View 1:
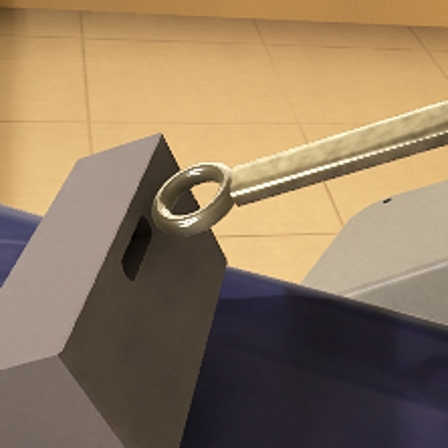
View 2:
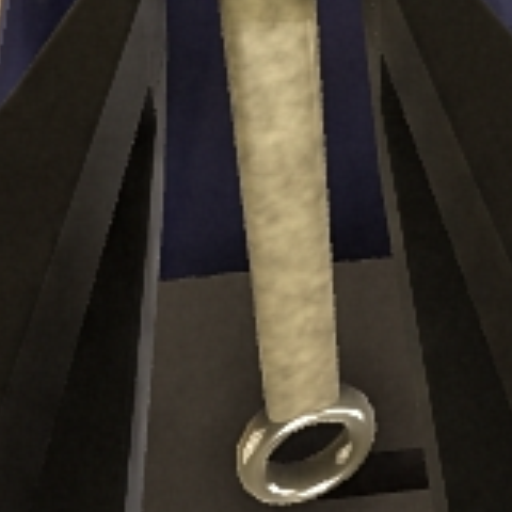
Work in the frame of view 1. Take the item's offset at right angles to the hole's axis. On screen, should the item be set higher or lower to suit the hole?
lower
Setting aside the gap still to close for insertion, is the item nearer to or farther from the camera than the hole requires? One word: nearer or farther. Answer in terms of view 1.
farther
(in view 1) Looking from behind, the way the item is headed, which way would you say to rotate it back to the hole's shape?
Clockwise.
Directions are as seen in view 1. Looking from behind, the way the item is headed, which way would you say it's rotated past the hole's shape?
Counterclockwise.
